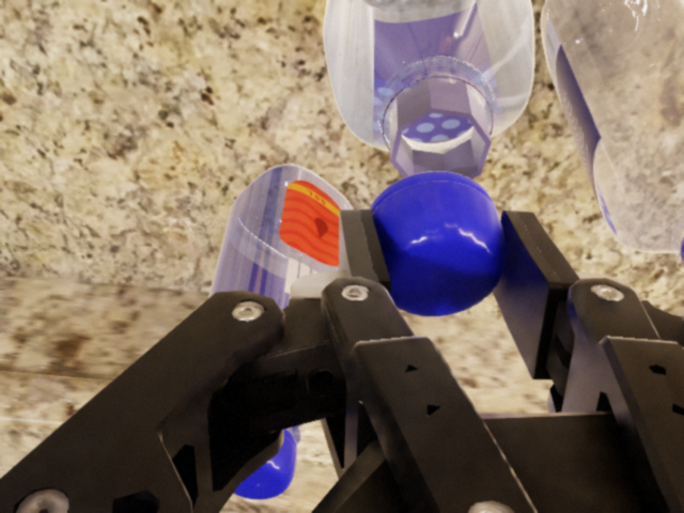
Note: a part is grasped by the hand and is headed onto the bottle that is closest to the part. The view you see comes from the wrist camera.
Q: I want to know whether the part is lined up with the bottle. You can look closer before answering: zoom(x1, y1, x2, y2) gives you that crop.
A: zoom(250, 0, 550, 300)
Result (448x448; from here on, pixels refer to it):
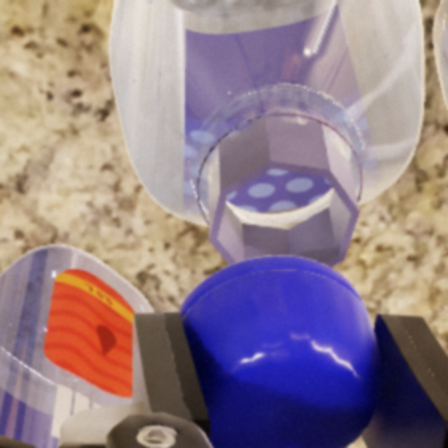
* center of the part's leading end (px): (267, 326)
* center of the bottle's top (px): (283, 226)
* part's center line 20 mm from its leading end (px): (284, 416)
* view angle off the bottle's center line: 33°
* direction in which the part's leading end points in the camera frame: [-0.04, -0.71, 0.70]
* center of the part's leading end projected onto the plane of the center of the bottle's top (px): (260, 241)
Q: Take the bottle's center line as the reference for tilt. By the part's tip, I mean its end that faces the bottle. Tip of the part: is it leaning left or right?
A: Left.
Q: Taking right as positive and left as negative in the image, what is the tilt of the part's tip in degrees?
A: -4°
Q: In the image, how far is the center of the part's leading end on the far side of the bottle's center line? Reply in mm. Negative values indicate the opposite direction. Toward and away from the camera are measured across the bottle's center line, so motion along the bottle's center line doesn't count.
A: 2.4
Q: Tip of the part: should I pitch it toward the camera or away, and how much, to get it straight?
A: Away, 5°
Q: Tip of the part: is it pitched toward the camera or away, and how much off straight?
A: Toward, 5°
